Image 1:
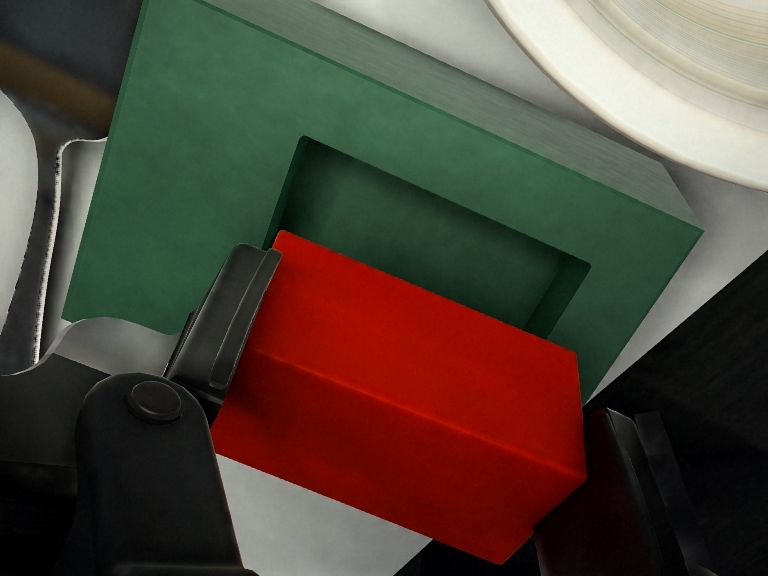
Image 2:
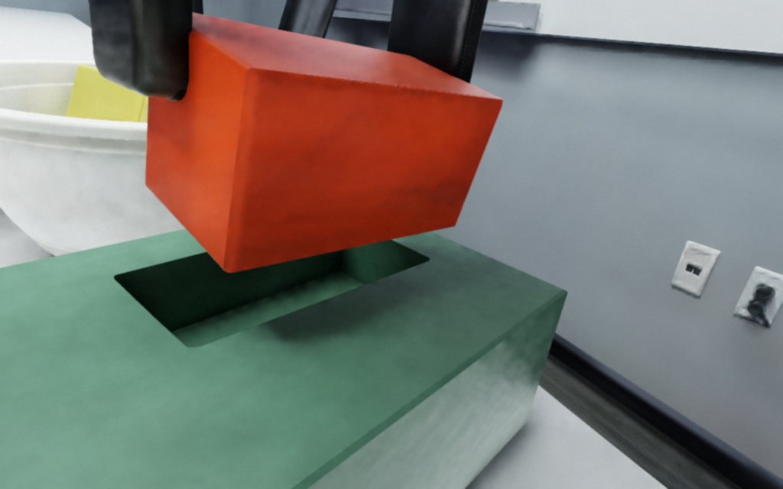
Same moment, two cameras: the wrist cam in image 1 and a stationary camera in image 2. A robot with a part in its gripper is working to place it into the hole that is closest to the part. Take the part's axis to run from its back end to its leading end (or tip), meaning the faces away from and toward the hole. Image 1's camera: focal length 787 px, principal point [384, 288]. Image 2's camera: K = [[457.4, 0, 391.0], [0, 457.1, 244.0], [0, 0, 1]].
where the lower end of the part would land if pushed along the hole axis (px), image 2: [319, 277]
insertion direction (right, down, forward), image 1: [0.12, -0.45, 0.89]
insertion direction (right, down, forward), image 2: [-0.11, 0.90, 0.41]
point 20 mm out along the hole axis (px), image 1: [405, 318]
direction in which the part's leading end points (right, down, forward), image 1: [0.14, -0.62, 0.77]
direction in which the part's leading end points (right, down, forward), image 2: [-0.30, 0.83, 0.48]
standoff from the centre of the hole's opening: 0.0155 m
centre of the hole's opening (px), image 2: [290, 266]
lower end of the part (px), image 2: [322, 210]
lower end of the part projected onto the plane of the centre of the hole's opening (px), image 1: [409, 303]
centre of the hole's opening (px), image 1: [414, 270]
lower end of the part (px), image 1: [401, 342]
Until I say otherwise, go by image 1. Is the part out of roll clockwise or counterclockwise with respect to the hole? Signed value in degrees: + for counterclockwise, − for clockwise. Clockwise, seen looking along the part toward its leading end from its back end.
-1
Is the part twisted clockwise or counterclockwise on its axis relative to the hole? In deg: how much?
clockwise, 1 degree
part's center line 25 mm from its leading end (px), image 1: [382, 446]
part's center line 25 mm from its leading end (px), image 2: [354, 87]
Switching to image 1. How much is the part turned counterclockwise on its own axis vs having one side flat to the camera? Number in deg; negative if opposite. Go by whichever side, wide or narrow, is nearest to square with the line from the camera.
-16
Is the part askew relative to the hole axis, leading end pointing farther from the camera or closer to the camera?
closer
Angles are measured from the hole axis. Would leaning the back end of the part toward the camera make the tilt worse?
No
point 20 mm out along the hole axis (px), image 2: [293, 180]
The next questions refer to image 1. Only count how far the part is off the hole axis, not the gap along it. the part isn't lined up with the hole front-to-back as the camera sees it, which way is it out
back, away from the camera
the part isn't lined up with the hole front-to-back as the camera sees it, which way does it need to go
forward, toward the camera
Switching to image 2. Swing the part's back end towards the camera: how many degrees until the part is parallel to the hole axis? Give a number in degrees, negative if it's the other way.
-7
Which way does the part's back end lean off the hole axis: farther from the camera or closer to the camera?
closer
